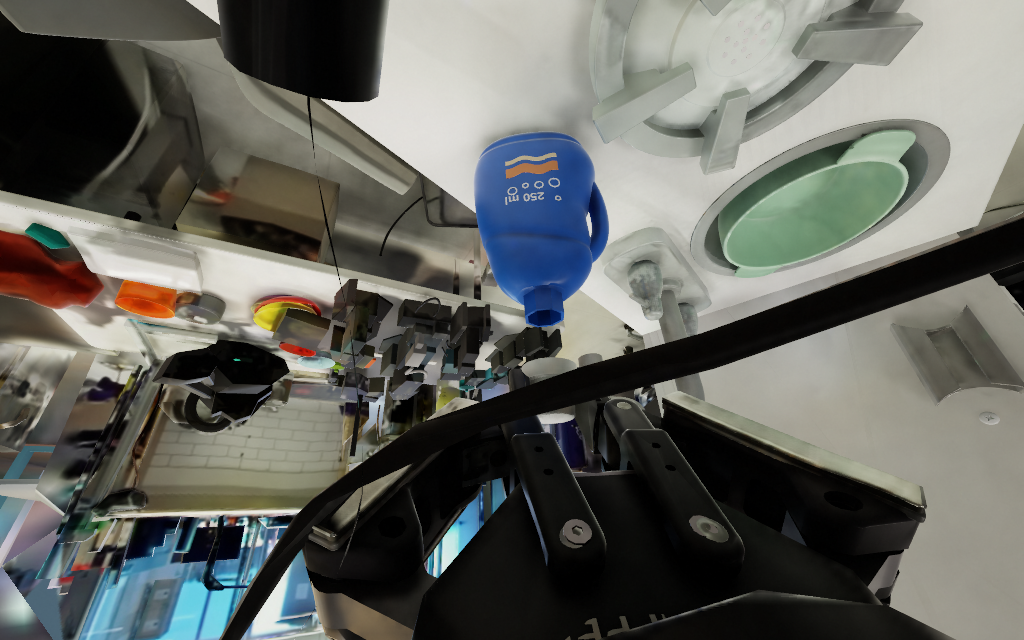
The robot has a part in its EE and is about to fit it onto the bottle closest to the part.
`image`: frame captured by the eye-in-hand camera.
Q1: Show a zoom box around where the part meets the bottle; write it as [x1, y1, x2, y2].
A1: [450, 280, 610, 440]
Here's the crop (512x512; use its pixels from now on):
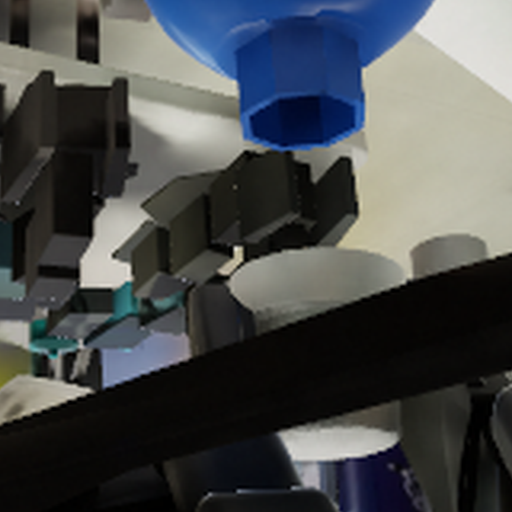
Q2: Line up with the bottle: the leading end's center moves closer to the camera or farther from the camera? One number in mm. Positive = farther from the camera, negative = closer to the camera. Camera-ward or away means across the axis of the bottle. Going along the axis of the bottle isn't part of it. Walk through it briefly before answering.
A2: Leading end at (316,278), bottle at (303,121)
Gap along the axis ≈ 24.7 mm
Pushed straight on, it lands at (300,125)
Its miss has a component of 3.2 px farther from the camera
Scale that way ≈ 3.09 px/mm
Offset = 3.2 / 3.09 = 1.0 mm
So: -1.0
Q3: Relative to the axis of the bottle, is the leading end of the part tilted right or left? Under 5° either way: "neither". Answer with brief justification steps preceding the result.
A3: Leading end at (316,278)
20 mm back along its center line: (328,418)
If it were straight, that would be at (331,418)
The difference has a component of 2.4 px left
At about 7.5 px/mm, that's 2.4 / 7.5 = 0.3 mm
Its back end leans asin(0.3 / 20) = 1° that way, so its leading end points right
So: neither
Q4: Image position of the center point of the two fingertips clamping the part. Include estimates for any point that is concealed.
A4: (310,337)
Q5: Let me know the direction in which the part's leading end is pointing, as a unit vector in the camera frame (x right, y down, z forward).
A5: [-0.04, -0.88, 0.47]
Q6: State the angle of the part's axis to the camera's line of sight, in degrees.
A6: 70
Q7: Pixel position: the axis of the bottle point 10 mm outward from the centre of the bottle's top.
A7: (309,181)
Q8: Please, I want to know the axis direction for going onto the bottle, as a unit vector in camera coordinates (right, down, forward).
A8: [-0.05, -0.88, 0.47]
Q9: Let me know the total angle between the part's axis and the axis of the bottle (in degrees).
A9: 1
